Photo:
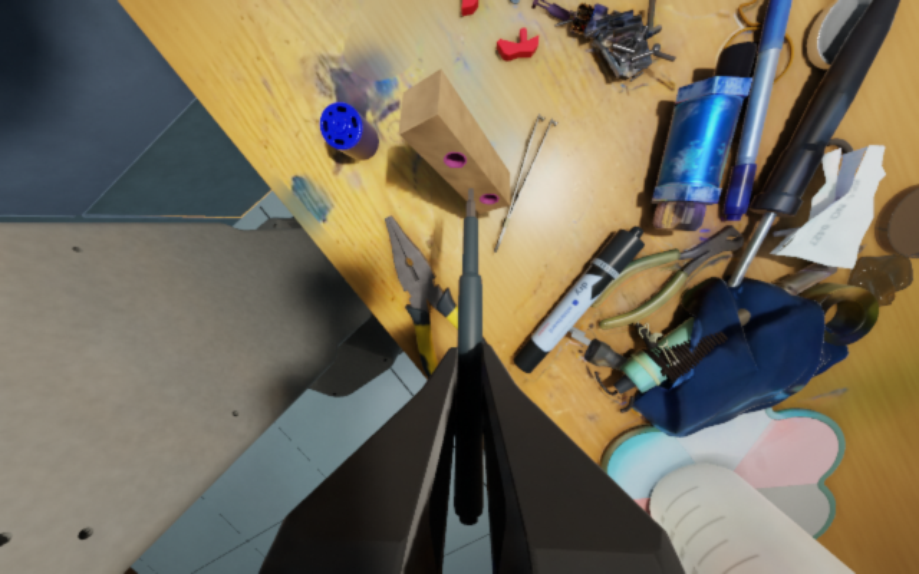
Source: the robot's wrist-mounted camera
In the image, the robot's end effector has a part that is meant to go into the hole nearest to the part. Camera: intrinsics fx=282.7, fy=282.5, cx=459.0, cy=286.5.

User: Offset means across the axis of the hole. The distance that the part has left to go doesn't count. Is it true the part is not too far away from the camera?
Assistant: No

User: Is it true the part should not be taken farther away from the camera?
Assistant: Yes

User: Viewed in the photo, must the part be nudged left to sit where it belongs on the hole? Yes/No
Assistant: Yes

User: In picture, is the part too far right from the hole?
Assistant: Yes

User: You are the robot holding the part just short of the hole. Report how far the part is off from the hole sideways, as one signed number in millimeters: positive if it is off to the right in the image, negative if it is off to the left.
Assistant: +8 mm

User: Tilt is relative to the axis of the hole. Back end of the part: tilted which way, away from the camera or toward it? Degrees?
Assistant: Toward the camera, 2.1°

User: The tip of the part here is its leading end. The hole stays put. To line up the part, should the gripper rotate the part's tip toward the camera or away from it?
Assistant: Rotate the tip 2.1° toward the camera.

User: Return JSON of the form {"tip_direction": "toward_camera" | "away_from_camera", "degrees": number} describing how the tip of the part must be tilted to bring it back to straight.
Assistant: {"tip_direction": "toward_camera", "degrees": 2.1}
